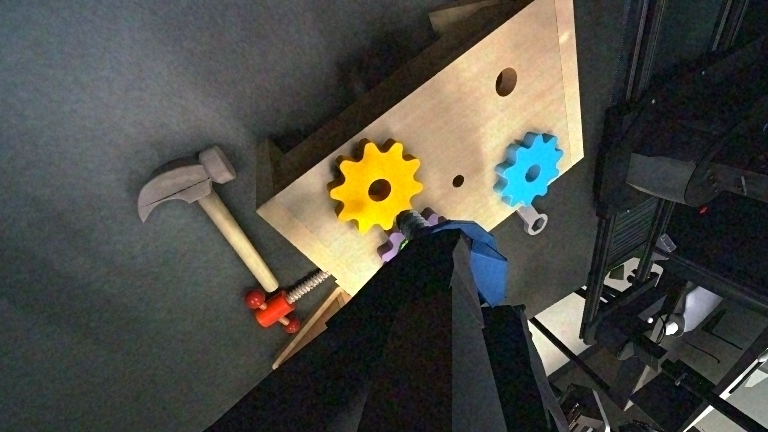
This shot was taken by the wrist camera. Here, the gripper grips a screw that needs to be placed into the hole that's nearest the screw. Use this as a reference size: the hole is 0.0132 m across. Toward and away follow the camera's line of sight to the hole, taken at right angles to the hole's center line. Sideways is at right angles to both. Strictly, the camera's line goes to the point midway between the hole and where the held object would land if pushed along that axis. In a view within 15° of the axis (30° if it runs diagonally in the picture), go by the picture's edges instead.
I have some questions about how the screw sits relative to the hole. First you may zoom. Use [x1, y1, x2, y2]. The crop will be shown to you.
[350, 160, 450, 260]
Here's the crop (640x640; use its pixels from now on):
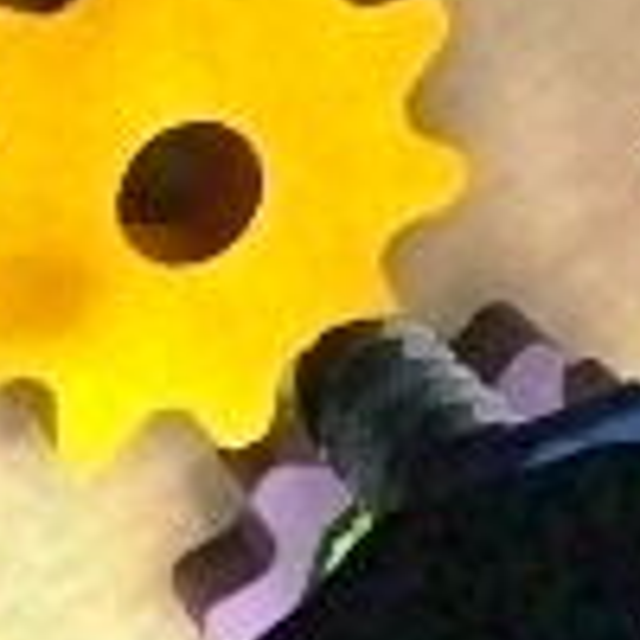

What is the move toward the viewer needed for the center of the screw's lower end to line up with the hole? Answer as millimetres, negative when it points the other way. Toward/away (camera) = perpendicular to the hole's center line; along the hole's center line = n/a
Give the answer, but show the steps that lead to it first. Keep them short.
Leading end at (359, 385), hole at (191, 195)
Gap along the axis ≈ 29.3 mm
Pushed straight in, it lands at (208, 224)
Its miss has a component of 32.4 px away from the viewer
Scale that way ≈ 9.8 px/mm
Offset = 32.4 / 9.8 = 3.3 mm
Answer: 3.3

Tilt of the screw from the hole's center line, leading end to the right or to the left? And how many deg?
right, 1 degree

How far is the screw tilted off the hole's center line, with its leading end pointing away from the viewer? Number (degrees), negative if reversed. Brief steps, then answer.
Leading end at (359, 385)
10 mm back along its center line: (406, 437)
If it were straight, that would be at (424, 453)
The difference has a component of 21.3 px toward the viewer
At about 10.69 px/mm, that's 21.3 / 10.69 = 2.0 mm
Its tail end leans asin(2.0 / 10) = 12° that way, so its leading end points away from the viewer
Answer: 12
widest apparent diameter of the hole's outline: 157 px
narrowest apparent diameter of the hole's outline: 132 px
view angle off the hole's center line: 33 degrees
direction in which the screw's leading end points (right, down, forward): [-0.25, -0.35, 0.90]
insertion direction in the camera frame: [-0.38, -0.46, 0.80]
